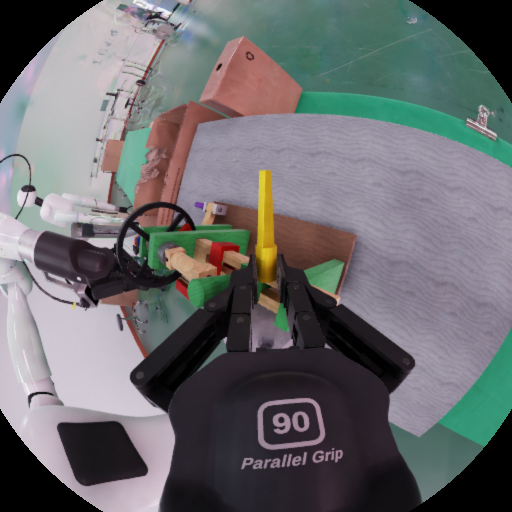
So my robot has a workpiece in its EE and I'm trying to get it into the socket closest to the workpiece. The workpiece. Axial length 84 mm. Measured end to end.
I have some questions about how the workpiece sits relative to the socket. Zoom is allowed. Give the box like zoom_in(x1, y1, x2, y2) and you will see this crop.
zoom_in(200, 210, 380, 390)
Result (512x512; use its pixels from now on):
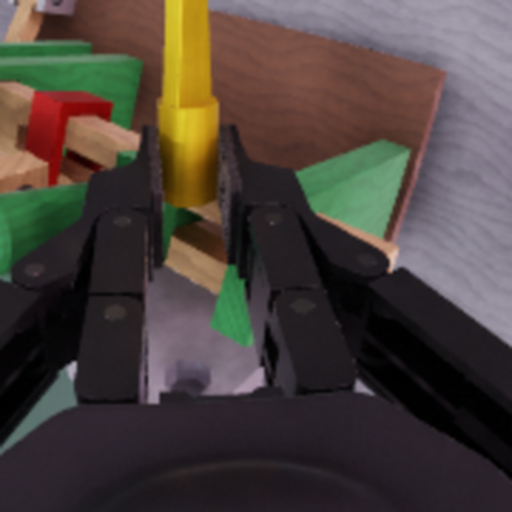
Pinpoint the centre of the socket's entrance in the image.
[187, 377]
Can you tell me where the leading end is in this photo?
[187, 195]
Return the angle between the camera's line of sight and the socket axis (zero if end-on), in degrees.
36
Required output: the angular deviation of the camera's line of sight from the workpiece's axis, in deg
65
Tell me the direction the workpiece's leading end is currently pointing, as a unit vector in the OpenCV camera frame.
[0.02, 0.95, 0.32]
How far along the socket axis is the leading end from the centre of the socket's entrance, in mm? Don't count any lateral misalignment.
81.2 mm
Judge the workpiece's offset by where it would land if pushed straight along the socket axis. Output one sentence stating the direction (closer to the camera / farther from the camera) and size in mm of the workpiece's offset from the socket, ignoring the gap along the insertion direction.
The workpiece is 3.3 mm farther from the camera.
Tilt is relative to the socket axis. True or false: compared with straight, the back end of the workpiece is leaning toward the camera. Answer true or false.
false
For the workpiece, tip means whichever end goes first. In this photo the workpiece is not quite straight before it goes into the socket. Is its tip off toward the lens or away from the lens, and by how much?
Toward the lens, 11°
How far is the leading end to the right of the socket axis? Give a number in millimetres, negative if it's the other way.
0.1
